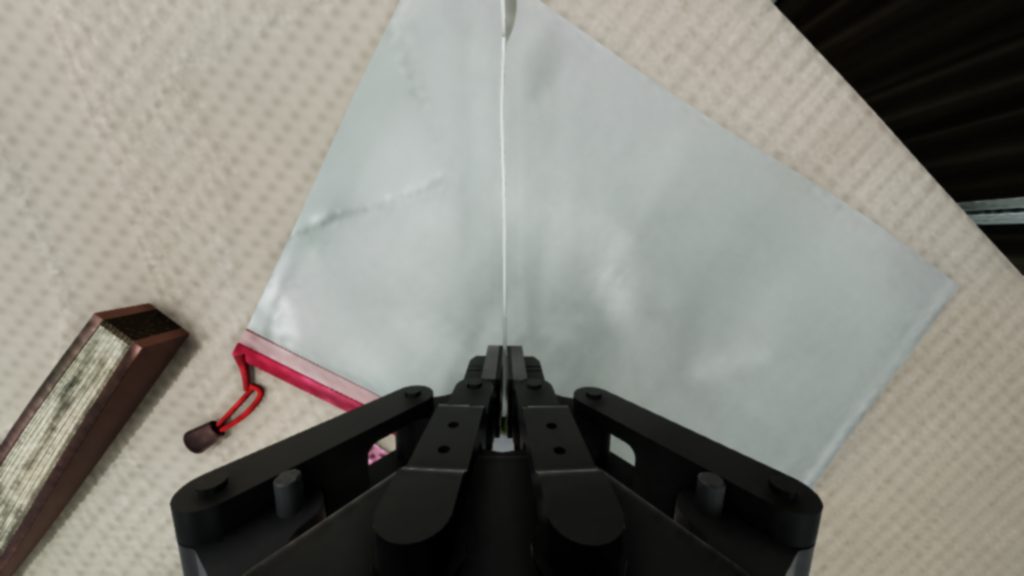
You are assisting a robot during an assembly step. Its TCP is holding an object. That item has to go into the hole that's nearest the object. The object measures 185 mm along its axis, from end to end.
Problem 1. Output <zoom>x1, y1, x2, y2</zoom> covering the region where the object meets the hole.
<zoom>440, 320, 610, 490</zoom>
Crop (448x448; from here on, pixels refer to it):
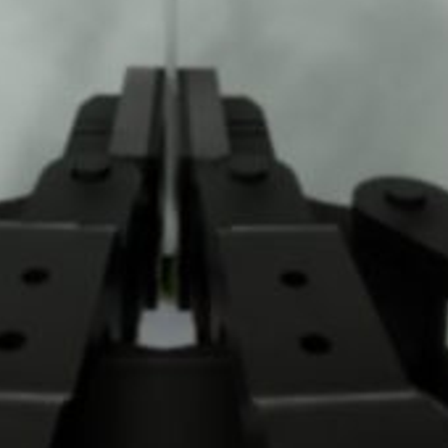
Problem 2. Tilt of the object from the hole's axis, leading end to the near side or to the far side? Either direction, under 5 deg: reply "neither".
neither
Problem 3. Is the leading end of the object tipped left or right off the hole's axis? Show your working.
Leading end at (168, 251)
30 mm back along its center line: (168, 86)
If it were straight, that would be at (213, 90)
The difference has a component of 44.2 px left
At about 5.93 px/mm, that's 44.2 / 5.93 = 7.5 mm
Its back end leans asin(7.5 / 30) = 14° that way, so its leading end points right
So: Right
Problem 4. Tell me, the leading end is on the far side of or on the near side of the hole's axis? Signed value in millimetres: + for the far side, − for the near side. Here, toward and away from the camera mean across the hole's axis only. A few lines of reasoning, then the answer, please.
Leading end at (168, 251), hole at (167, 271)
Gap along the axis ≈ 5.0 mm
Pushed straight in, it lands at (161, 277)
Its miss has a component of 7.4 px to the near side
Scale that way ≈ 2.88 px/mm
Offset = 7.4 / 2.88 = 2.6 mm
So: -2.6
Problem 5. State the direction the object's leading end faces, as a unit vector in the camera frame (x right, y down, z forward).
[0.00, 0.99, 0.16]
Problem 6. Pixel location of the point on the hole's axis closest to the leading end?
(174, 245)
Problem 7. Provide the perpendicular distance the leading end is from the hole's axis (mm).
2.7 mm
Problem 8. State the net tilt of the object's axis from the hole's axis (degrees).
15 deg
